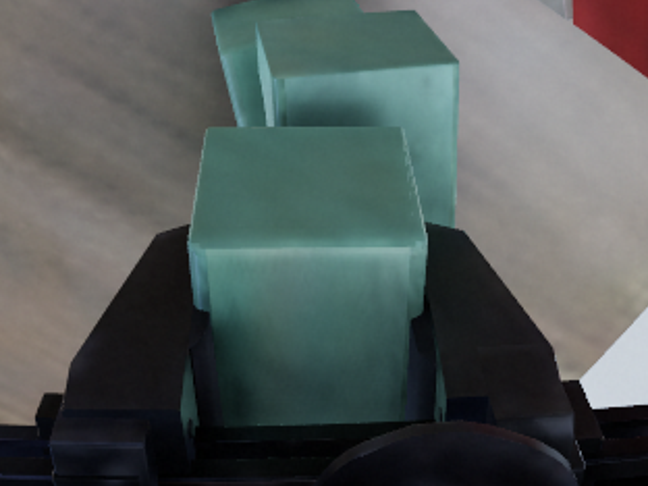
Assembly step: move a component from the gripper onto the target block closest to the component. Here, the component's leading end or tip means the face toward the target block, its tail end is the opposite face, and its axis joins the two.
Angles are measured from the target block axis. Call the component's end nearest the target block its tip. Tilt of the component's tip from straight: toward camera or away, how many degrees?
Toward, 3°
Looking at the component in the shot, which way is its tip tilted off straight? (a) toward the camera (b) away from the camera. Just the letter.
a
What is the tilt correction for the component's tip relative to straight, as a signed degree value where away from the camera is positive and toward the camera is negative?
+3°
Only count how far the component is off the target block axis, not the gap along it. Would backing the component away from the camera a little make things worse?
Yes
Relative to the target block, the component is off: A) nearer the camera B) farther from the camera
B
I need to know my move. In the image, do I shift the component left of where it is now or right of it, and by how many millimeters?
Right of it, 12.4 mm
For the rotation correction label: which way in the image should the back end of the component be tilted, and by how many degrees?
Right, 7°
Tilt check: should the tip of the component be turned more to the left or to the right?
left
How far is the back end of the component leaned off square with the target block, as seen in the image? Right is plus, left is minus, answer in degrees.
-7°
